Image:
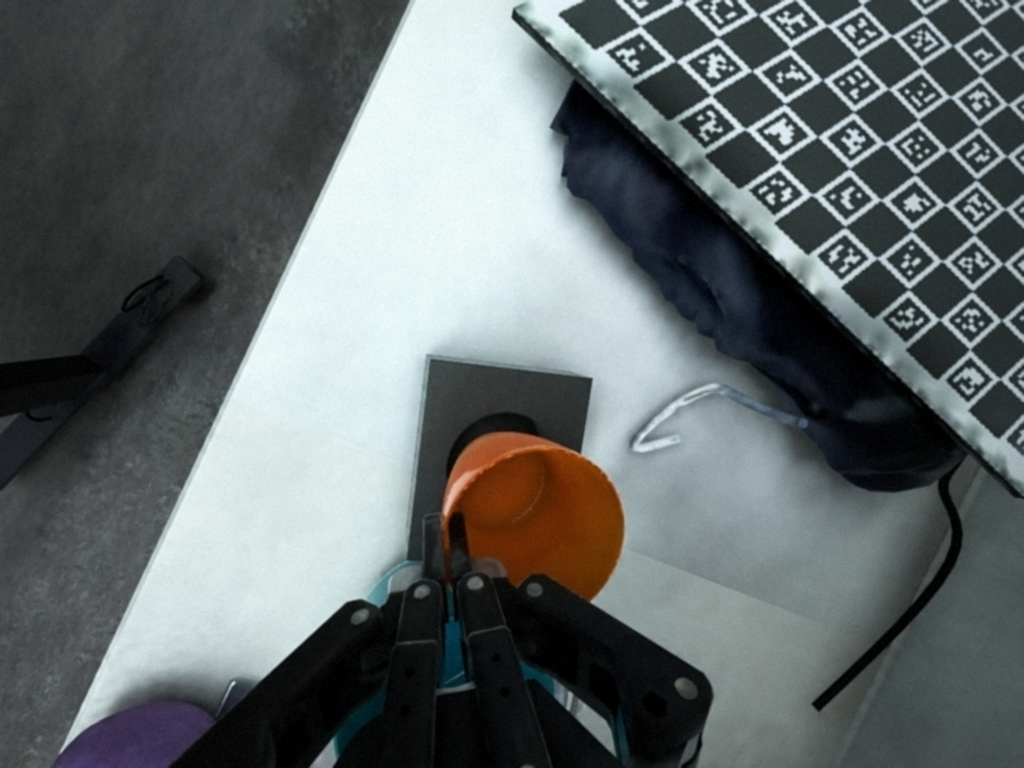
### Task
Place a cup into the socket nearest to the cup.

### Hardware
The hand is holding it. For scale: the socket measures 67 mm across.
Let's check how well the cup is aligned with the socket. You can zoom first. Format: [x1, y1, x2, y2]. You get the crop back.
[380, 340, 600, 560]
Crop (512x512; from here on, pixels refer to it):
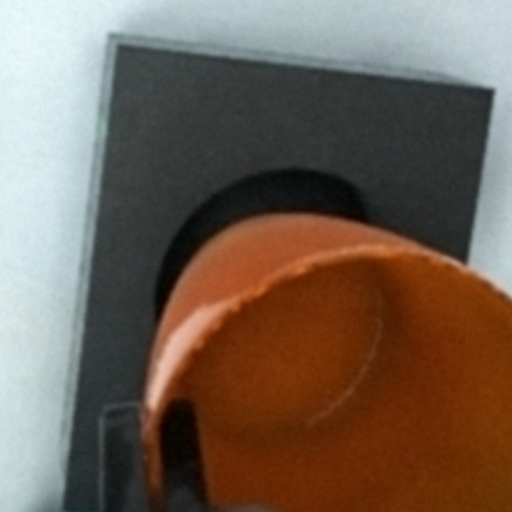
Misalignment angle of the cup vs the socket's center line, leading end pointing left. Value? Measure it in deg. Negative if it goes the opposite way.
0
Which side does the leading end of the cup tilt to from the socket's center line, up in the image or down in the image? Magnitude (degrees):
0°
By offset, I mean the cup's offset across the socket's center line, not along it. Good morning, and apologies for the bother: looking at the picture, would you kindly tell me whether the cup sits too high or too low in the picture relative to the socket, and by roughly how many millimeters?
Too low, by 1.8 mm
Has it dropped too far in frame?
Yes
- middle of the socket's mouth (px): [287, 298]
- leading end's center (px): [273, 314]
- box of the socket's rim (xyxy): [154, 169, 412, 424]
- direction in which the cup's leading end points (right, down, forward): [-0.24, -0.14, 0.96]
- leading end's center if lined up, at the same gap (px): [292, 306]
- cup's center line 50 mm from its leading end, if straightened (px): [327, 398]
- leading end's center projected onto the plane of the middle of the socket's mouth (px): [268, 306]
